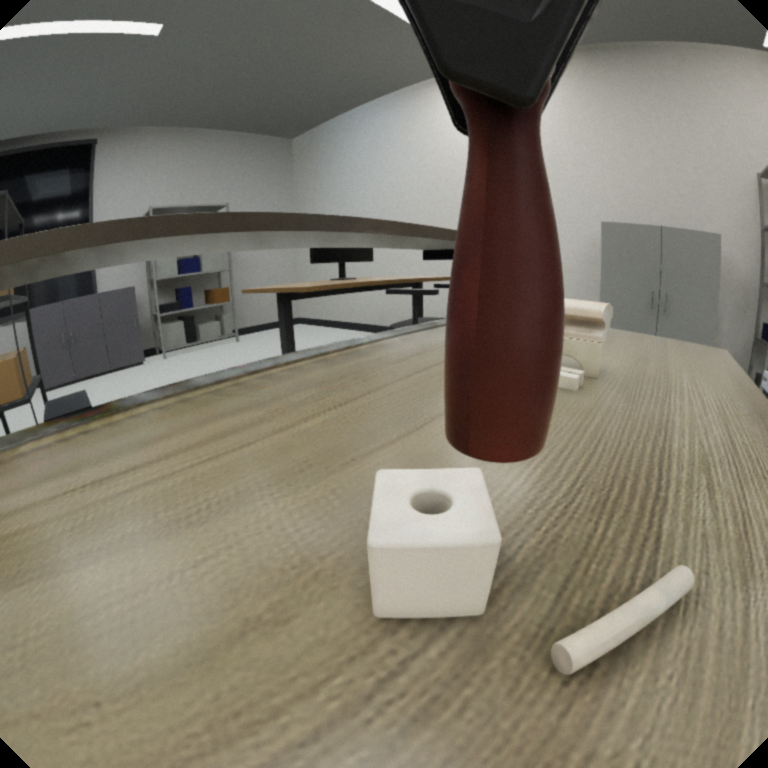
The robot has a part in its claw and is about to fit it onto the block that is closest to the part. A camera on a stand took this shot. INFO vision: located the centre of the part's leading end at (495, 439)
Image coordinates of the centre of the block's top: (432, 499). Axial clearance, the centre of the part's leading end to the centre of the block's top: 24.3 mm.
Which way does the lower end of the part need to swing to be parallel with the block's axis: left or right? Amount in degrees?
Right, 1 degree
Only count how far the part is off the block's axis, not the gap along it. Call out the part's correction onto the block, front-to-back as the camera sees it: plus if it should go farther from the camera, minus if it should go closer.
+14 mm
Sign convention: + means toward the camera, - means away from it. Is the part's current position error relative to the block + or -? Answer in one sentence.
The error is +.
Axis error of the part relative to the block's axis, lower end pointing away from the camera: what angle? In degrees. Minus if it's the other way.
0
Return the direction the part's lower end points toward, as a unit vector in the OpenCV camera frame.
[0.01, 0.95, 0.32]
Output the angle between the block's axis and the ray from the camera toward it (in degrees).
53 degrees
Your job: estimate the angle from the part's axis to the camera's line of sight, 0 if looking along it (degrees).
63 degrees
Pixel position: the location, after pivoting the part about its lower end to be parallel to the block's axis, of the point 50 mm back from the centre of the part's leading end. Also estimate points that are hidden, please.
(499, 131)
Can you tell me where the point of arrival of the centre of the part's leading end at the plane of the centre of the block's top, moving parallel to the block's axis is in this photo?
(480, 543)
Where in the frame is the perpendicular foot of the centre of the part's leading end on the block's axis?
(435, 405)
